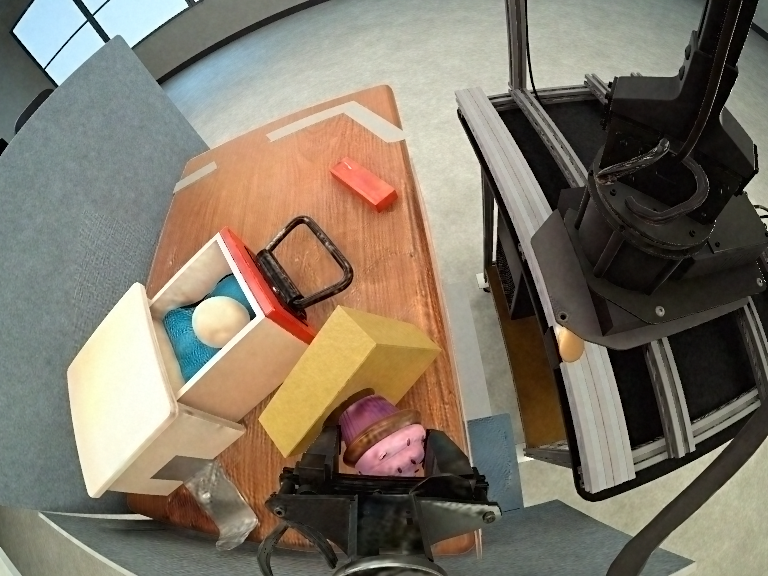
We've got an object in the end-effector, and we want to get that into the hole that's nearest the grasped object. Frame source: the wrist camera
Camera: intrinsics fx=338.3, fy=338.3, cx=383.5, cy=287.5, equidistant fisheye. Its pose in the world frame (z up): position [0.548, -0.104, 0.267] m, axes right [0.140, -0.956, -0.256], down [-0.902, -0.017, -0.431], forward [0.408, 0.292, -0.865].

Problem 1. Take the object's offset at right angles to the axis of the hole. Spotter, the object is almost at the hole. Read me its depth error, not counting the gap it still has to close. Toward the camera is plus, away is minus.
-4 mm
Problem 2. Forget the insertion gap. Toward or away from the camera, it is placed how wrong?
Too far away from the camera
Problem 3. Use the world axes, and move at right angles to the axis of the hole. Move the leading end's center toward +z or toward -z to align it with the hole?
+z
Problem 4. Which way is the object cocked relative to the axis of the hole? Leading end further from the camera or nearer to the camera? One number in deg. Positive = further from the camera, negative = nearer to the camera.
+3.4
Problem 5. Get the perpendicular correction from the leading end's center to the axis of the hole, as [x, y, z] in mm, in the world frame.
[-3.9, 3.1, 4.9]
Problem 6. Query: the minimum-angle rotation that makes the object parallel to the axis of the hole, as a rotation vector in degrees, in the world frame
[4, -3, 7]
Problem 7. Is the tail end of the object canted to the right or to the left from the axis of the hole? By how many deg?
7.6 degrees left
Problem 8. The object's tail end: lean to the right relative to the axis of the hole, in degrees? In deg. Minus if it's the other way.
-7.6
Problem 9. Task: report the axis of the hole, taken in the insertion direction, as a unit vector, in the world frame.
[0.63, 0.78, 0.00]
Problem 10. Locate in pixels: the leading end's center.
(360, 409)
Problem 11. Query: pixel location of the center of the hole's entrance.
(349, 411)
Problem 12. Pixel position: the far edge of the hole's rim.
(355, 418)
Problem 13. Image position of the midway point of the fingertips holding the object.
(382, 441)
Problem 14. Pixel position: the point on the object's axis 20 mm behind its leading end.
(378, 435)
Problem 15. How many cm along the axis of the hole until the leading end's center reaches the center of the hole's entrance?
0.2 cm
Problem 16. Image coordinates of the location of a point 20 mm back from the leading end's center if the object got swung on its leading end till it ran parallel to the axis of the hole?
(382, 433)
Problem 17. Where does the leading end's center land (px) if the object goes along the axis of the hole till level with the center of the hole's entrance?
(357, 406)
